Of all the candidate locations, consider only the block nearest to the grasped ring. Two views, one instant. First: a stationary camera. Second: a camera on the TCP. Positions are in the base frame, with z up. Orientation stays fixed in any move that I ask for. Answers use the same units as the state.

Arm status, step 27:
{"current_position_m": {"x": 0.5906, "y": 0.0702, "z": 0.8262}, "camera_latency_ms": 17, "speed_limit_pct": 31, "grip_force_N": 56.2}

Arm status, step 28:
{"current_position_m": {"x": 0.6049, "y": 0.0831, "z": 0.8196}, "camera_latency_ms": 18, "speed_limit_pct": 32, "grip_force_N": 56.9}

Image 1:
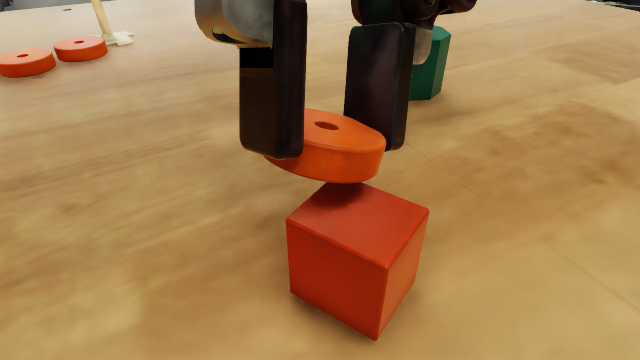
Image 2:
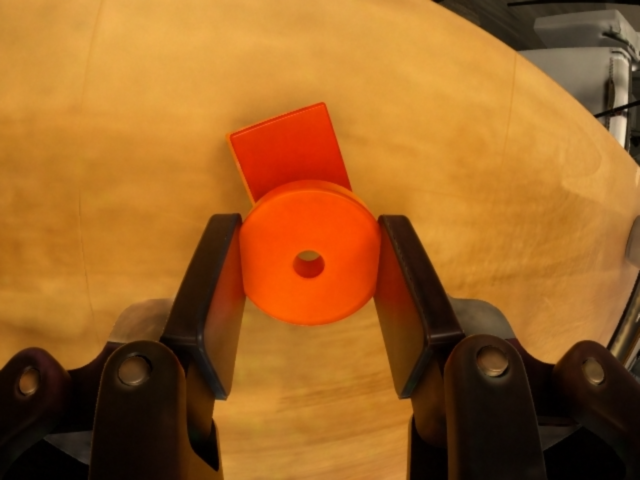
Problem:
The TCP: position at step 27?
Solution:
{"x": 0.5906, "y": 0.0702, "z": 0.8262}
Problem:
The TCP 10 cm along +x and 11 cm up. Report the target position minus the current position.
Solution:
{"x": 0.1000, "y": 0.0000, "z": 0.1100}
